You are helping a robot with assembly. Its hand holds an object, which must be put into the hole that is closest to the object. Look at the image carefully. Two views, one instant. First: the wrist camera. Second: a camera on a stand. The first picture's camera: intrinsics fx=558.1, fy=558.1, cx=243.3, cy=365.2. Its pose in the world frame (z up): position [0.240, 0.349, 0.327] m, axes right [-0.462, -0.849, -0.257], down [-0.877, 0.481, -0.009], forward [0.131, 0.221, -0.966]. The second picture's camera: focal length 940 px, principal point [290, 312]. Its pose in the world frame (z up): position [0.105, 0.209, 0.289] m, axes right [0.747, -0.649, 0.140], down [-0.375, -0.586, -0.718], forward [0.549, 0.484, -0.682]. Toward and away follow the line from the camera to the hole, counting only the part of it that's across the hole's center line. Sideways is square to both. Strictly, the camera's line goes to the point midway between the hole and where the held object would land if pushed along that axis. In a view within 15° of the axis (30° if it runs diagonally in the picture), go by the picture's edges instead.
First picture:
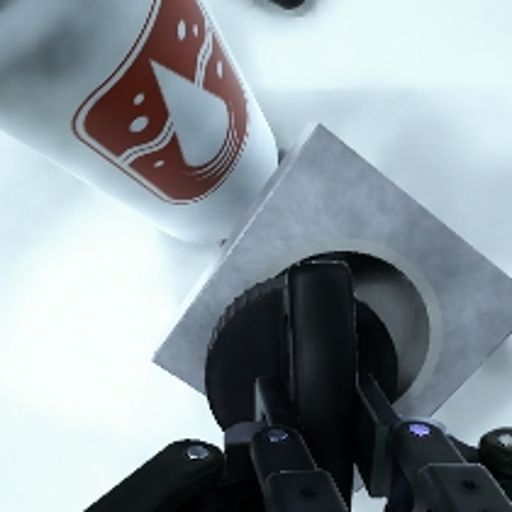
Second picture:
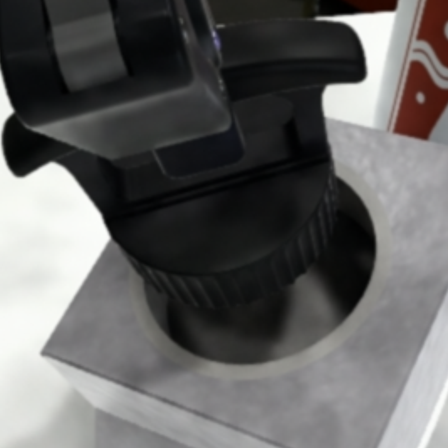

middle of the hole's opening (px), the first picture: [336, 343]
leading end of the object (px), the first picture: [294, 359]
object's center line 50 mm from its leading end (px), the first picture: [315, 415]
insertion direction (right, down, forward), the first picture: [0.02, -0.39, 0.92]
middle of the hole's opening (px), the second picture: [257, 256]
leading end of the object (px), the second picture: [228, 210]
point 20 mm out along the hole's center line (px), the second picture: [239, 219]
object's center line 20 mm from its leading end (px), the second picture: [213, 174]
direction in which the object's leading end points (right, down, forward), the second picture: [0.16, 0.42, 0.89]
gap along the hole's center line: 4 mm
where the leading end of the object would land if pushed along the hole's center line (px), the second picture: [232, 217]
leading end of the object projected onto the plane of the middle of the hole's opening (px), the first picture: [293, 356]
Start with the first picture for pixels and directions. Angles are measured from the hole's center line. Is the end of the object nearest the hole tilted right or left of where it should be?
left
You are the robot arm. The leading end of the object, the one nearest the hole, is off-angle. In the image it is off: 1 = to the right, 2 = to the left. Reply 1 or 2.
2
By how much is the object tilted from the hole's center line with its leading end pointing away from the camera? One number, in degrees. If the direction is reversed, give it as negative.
1
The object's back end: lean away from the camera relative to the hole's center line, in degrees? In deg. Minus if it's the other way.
-1
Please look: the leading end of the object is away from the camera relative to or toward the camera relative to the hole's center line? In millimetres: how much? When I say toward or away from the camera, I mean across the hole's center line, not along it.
0 mm
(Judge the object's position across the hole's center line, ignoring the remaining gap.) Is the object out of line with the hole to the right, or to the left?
left
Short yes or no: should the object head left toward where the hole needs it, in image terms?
No
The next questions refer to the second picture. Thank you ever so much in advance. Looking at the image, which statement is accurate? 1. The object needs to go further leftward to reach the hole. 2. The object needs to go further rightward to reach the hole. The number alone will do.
2
